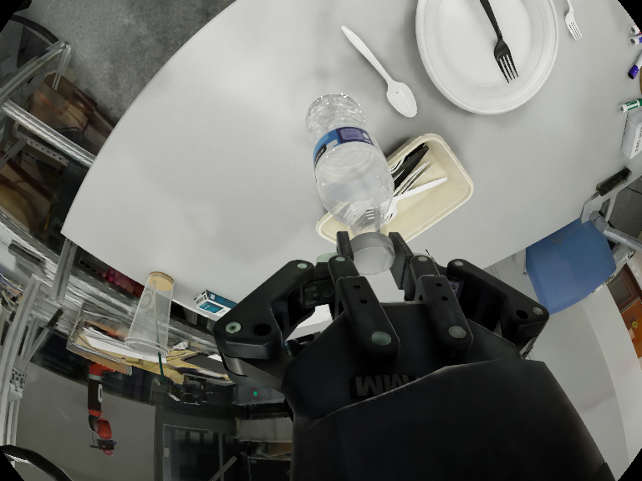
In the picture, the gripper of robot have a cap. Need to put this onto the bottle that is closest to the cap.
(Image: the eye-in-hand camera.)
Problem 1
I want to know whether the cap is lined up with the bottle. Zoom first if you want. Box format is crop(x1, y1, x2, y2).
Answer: crop(320, 190, 420, 290)
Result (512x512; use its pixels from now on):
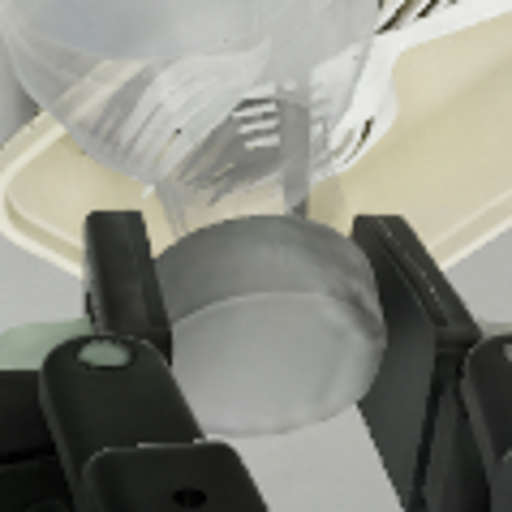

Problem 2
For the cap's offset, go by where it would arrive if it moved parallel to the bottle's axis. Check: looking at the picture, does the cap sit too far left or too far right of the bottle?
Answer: Too far left

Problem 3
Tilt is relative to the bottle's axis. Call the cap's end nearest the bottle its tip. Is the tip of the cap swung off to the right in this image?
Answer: Yes.

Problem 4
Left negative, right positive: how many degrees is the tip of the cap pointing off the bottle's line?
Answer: 5°

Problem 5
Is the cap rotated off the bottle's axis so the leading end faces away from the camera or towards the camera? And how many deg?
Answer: 2° away

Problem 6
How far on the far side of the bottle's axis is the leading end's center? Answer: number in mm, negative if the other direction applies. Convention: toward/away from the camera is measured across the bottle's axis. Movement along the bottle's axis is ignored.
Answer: -3.3
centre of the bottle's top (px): [257, 213]
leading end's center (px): [253, 292]
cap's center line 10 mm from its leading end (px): [263, 358]
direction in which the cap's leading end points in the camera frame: [0.00, -0.76, 0.65]
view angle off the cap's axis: 52°
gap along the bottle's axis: 14.6 mm
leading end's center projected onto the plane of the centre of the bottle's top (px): [229, 204]
